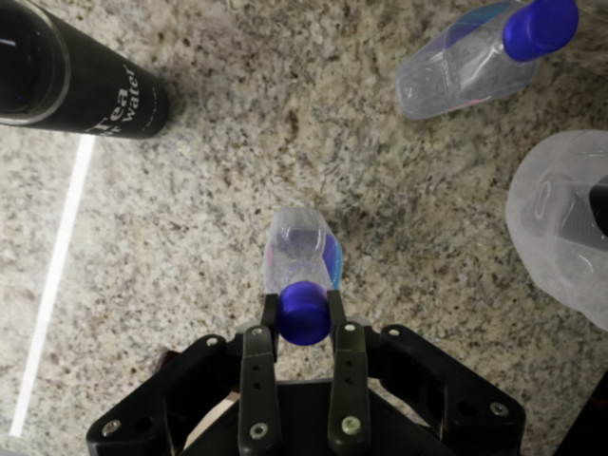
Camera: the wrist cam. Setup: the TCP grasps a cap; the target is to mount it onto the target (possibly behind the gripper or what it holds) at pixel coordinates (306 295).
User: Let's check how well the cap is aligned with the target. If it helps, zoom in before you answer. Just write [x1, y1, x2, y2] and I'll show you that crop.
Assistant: [250, 240, 350, 340]
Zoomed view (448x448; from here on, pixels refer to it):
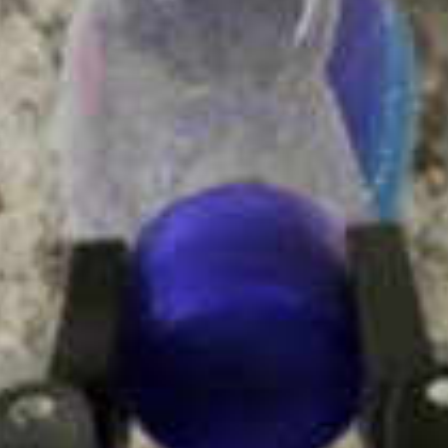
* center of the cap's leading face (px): (241, 278)
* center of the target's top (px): (255, 248)
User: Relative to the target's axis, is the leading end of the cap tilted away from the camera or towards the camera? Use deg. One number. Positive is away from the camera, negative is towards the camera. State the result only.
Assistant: -13
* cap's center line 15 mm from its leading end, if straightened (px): (247, 331)
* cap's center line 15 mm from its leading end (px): (245, 356)
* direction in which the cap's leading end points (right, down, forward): [-0.03, -0.44, 0.90]
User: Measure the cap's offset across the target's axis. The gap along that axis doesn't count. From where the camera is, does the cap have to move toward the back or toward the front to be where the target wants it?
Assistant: back
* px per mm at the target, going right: 7.0
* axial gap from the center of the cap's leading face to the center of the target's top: 15.1 mm
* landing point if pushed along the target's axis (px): (237, 232)
